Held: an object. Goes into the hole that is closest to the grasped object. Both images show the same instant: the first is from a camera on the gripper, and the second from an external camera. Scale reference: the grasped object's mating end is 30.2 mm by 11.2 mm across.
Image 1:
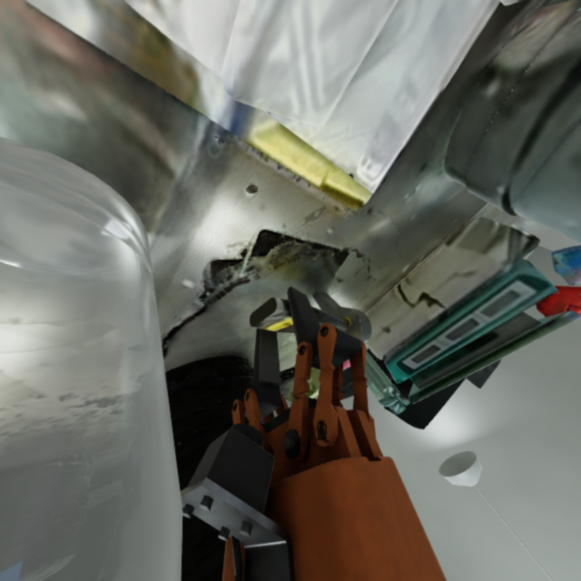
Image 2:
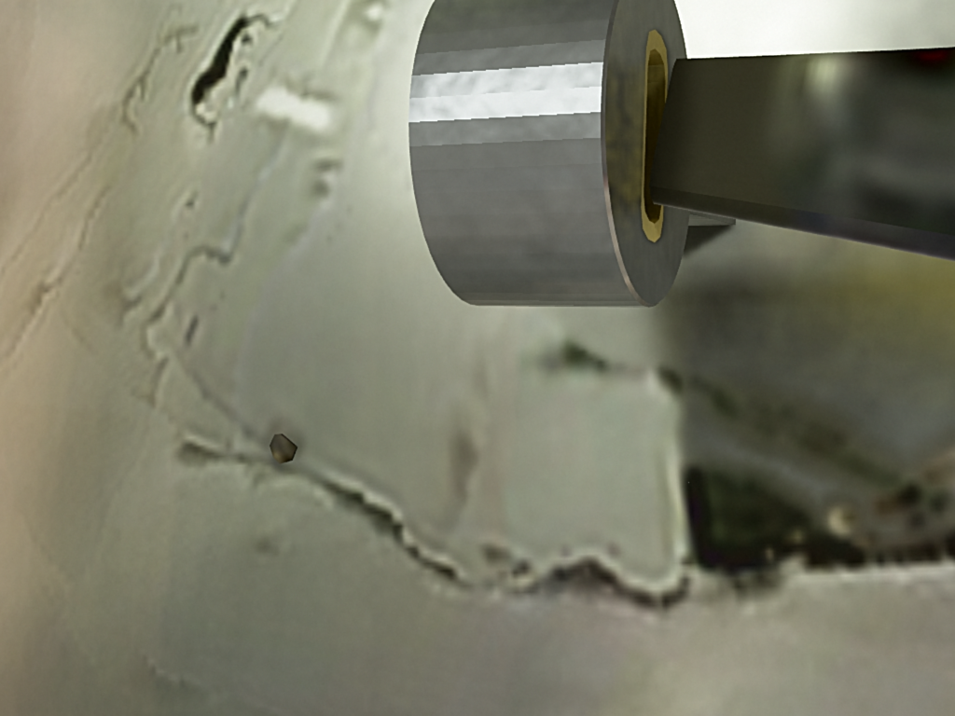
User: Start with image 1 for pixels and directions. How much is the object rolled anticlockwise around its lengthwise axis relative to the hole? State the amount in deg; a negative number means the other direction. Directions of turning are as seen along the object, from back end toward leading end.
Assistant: -16
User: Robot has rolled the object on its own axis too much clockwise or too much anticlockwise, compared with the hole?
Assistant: clockwise
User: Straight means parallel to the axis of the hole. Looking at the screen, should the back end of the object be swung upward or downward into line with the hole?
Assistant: downward
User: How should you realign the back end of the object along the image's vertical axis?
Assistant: Tilt it down
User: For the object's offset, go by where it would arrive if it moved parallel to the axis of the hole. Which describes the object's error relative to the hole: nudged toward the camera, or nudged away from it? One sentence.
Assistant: It's nudged away from the camera.
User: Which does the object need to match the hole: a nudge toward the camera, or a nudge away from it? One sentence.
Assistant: It needs a nudge toward the camera.
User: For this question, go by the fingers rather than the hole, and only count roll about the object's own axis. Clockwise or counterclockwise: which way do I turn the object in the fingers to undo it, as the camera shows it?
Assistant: counterclockwise
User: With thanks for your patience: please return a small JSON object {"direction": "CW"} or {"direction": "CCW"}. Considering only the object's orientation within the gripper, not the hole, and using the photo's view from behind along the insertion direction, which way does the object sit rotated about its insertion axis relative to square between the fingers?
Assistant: {"direction": "CW"}
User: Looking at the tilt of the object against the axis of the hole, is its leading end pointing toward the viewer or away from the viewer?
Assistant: away
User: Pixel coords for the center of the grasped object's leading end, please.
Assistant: [340, 327]
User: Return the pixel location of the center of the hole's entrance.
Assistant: [341, 327]
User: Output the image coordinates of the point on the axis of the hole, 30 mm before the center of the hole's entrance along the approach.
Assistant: [330, 327]
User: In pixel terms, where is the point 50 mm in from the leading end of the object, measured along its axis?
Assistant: [322, 324]
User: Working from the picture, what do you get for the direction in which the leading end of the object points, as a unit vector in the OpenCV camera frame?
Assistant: [0.68, 0.24, 0.69]
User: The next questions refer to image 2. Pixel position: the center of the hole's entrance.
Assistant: [654, 136]
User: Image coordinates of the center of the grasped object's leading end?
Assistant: [666, 131]
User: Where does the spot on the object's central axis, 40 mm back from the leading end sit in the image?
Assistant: [893, 147]
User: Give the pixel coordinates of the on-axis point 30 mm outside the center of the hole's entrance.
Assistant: [821, 129]
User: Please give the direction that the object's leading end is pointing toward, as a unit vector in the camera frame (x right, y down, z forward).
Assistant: [-0.92, -0.13, 0.36]
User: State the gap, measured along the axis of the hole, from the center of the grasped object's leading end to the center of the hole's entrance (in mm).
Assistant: 2 mm
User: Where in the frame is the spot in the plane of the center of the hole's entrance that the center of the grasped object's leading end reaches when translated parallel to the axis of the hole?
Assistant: [655, 132]
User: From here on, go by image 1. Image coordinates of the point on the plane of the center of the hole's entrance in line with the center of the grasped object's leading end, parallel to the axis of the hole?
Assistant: [340, 327]
